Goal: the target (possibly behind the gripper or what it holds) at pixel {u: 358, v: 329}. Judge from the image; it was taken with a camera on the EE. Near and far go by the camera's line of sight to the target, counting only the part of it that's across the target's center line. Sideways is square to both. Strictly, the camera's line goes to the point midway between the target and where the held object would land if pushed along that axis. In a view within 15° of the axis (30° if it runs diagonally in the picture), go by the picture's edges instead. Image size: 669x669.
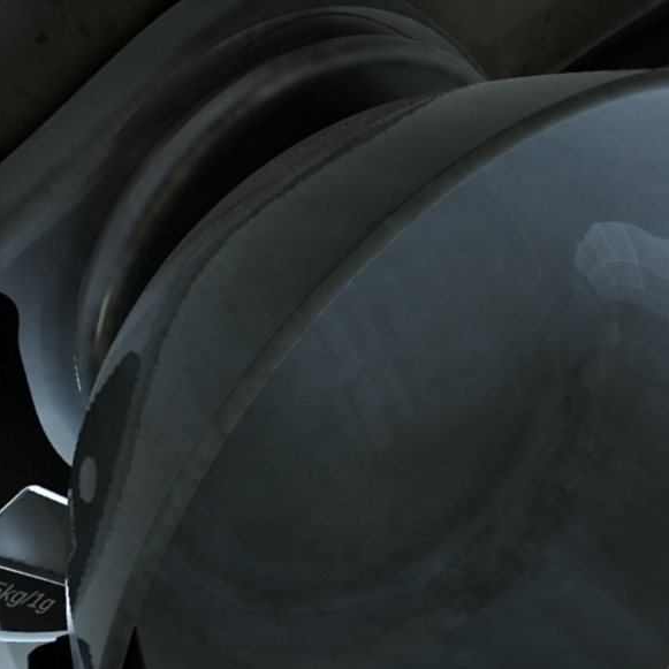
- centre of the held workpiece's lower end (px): (375, 411)
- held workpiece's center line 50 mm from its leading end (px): (504, 517)
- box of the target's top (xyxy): [98, 48, 533, 535]
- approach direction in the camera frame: [-0.63, -0.50, 0.60]
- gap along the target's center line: 14 mm
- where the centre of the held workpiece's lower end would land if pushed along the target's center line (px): (343, 383)
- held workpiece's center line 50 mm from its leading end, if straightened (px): (516, 530)
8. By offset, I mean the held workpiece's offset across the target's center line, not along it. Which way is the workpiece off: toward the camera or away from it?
Away from the camera, 9 mm.
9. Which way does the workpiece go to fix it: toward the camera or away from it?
Toward the camera, 9 mm.
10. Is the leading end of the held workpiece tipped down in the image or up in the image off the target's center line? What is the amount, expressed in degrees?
down, 1 degree
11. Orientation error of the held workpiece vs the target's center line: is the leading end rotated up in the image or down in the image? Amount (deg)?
down, 1 degree
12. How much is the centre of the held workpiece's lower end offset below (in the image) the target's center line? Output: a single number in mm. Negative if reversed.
14
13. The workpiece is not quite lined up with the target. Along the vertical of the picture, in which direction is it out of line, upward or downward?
Downward
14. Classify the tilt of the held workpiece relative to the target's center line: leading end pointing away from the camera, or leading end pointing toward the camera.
away
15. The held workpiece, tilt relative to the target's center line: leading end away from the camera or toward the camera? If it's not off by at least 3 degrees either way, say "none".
away
